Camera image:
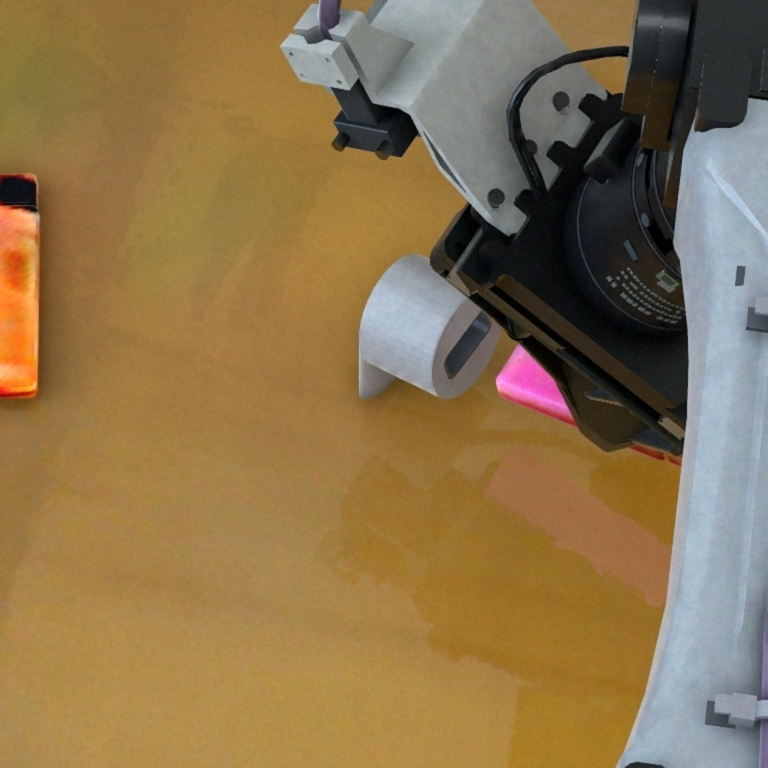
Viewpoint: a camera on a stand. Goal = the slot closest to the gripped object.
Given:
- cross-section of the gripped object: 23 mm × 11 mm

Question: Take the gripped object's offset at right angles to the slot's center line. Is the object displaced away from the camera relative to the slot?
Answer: Yes
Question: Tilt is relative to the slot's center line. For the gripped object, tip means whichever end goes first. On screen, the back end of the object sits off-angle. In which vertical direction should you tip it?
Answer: Down
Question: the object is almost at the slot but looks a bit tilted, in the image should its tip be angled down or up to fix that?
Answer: its tip should be angled up.
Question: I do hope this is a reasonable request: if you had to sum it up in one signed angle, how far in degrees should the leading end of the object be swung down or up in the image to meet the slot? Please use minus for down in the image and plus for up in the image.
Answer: +3°
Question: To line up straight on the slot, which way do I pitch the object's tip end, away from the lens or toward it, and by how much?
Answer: Away from the lens, 4°
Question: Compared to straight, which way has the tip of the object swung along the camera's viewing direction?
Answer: Toward the camera
